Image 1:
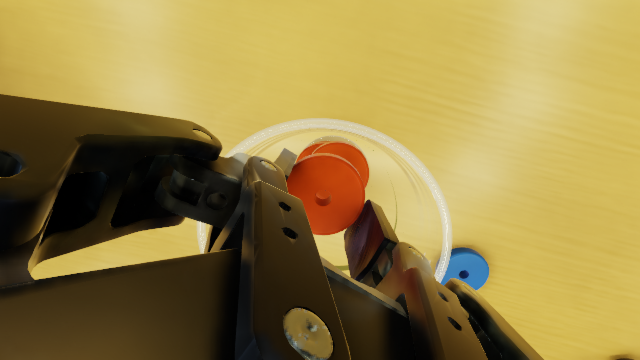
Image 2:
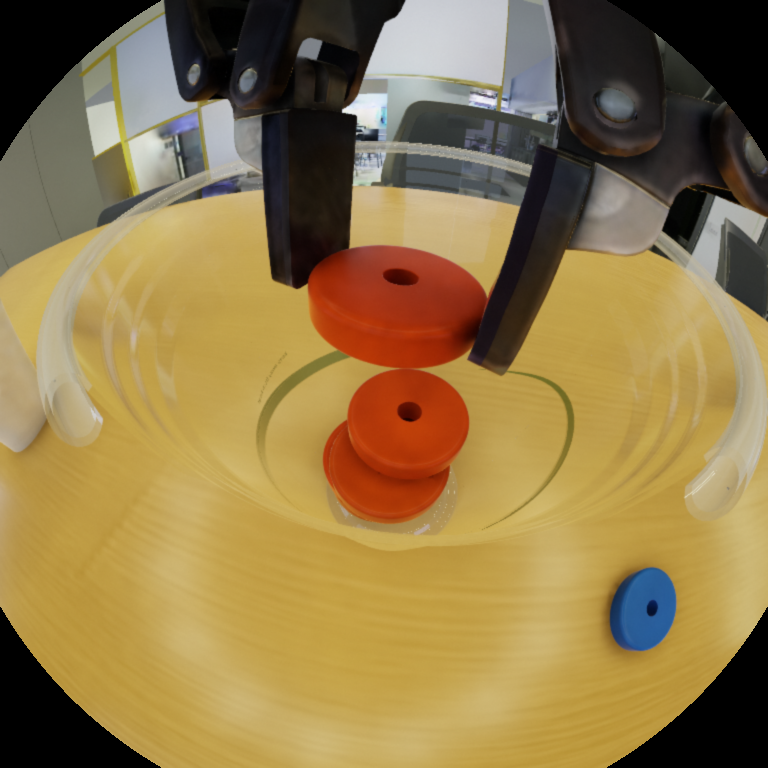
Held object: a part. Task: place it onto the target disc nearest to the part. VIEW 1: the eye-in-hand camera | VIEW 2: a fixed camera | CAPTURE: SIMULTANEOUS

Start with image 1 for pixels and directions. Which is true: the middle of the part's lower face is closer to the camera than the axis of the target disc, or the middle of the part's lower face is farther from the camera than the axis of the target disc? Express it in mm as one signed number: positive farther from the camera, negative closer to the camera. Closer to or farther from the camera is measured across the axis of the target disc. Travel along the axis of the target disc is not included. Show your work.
Image 1: leading end at (322, 191), target disc at (337, 174)
Image 2: leading end at (395, 312), target disc at (409, 411)
Let g be the gap along the axis, d the offset away from image 1's camera, and s the offset to the right in image 1
s ≈ -6.2 mm
In image 1 it looks 8.4 mm out along the axis: 0.29 g + 0.96 d + 0.06 s = 8.4
In image 2 it looks 21.1 mm out along the axis: 0.59 g - 0.8 d + 0.09 s = 21.1
Solving: g = 34.8 mm, d = -1.4 mm
Final answer: -1.4
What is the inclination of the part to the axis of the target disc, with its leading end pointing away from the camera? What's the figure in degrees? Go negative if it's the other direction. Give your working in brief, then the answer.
If it were straight, the part would be seen about 21° from end-on
It's seen about 19° from end-on
Its tail end leans 21 - 19 = 2° closer to the camera, so its leading end points farther from the camera
Final answer: 2
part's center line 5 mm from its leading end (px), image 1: (322, 195)
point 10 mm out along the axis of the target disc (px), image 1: (336, 180)
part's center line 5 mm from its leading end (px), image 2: (398, 293)
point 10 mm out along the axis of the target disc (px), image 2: (412, 390)
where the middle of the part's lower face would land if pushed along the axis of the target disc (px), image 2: (389, 406)
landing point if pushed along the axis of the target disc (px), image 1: (327, 171)
